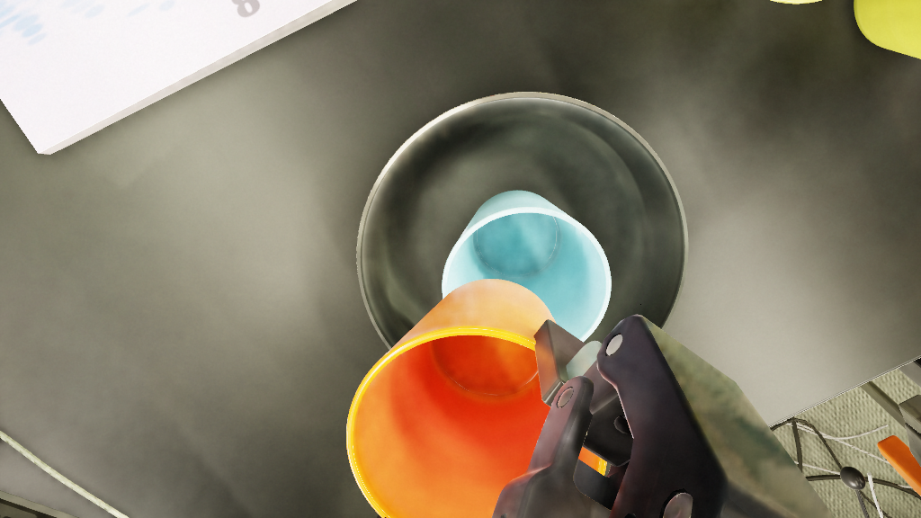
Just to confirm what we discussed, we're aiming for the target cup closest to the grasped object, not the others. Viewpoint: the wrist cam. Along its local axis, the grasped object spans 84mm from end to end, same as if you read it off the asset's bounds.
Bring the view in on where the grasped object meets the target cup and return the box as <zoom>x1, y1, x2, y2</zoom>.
<zoom>310, 118, 710, 518</zoom>
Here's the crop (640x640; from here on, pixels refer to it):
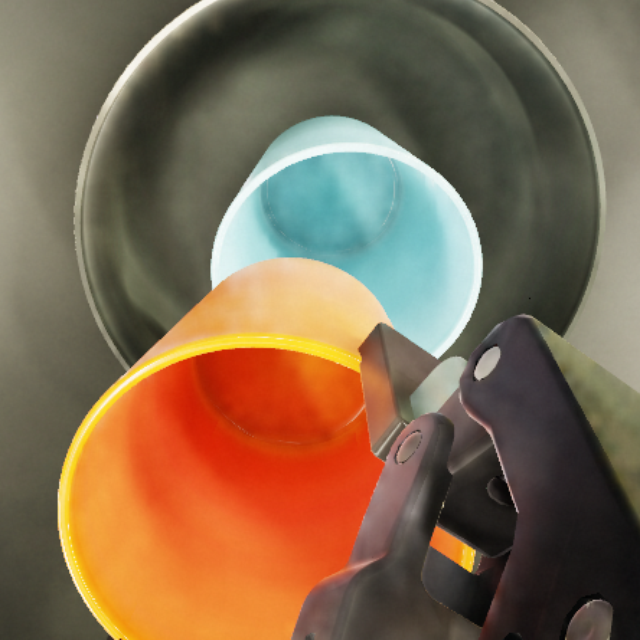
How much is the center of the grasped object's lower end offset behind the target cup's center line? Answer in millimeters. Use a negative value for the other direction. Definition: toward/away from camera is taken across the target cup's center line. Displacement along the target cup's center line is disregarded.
+8.6
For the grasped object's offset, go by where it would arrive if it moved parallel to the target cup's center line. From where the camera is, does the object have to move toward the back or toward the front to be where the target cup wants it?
front
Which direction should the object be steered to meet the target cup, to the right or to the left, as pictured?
It should be steered to the right.
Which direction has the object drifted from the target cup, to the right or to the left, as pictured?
It has drifted to the left.
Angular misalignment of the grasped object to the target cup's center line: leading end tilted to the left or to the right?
Right
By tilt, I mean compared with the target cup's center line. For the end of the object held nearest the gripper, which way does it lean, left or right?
left
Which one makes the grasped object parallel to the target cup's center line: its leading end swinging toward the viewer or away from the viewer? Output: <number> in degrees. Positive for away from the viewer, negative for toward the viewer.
-4.3
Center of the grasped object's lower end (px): (291, 354)
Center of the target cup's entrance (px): (346, 274)
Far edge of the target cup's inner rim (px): (357, 386)
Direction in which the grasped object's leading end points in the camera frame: [0.11, -0.27, 0.96]
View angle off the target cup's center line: 22.6 deg
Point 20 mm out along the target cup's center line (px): (351, 301)
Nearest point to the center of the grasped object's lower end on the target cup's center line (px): (354, 318)
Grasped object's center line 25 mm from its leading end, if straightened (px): (293, 401)
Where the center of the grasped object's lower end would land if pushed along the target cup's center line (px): (289, 307)
